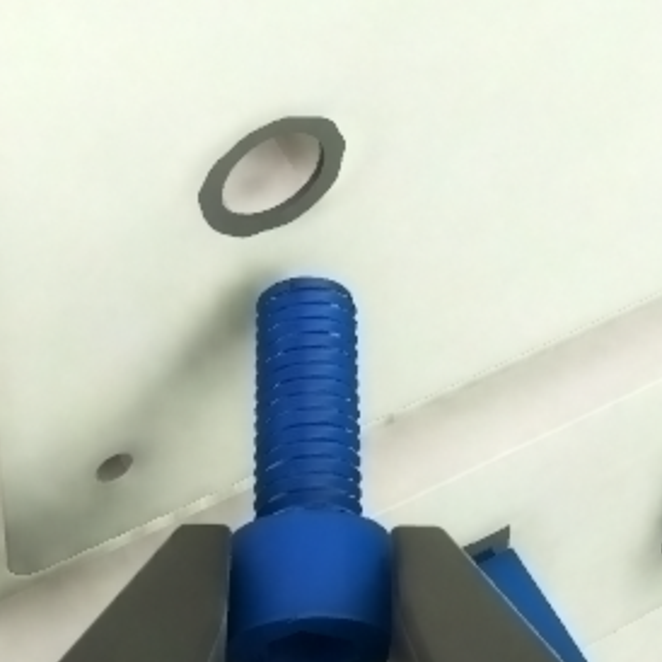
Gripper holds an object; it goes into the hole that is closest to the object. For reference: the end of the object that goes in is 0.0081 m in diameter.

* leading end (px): (306, 303)
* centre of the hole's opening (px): (274, 176)
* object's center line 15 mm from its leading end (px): (307, 479)
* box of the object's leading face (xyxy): [255, 276, 356, 328]
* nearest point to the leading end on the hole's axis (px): (304, 222)
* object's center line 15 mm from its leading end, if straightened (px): (395, 443)
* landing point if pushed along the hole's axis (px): (277, 257)

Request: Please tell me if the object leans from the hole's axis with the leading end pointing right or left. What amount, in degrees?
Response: 28° right

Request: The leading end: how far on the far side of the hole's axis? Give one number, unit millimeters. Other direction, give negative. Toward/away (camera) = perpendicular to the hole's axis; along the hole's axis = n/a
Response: 9.4

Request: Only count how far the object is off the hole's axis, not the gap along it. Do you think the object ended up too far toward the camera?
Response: No
